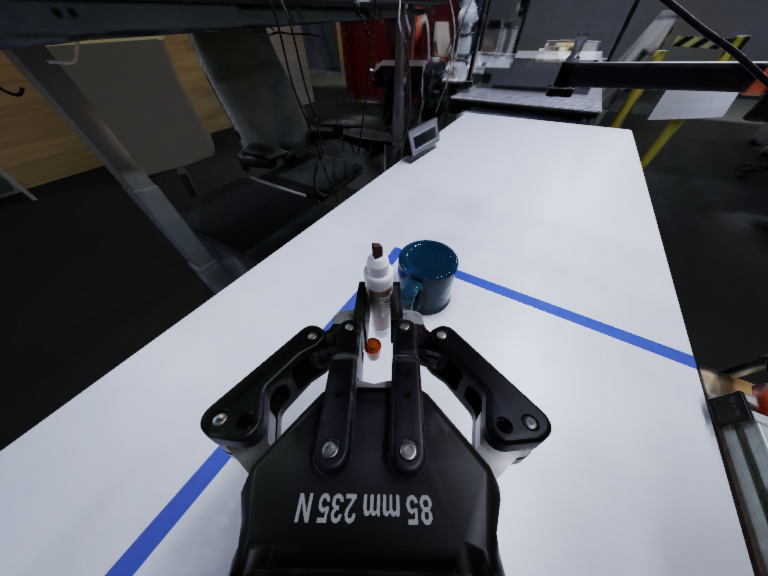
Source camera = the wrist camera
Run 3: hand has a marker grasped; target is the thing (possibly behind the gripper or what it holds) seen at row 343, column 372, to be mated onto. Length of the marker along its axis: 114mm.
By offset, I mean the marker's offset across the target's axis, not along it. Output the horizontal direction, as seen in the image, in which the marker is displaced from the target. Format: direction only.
right
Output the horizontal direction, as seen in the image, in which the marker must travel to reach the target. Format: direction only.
left
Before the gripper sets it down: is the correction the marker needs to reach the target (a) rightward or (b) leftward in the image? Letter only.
b
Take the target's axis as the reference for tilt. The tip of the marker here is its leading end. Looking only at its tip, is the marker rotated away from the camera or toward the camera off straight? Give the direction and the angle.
Away from the camera, 10°
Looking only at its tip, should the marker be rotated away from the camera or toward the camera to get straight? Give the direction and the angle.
Toward the camera, 10°
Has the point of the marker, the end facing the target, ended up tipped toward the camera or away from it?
Away from it
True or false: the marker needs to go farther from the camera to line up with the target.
True
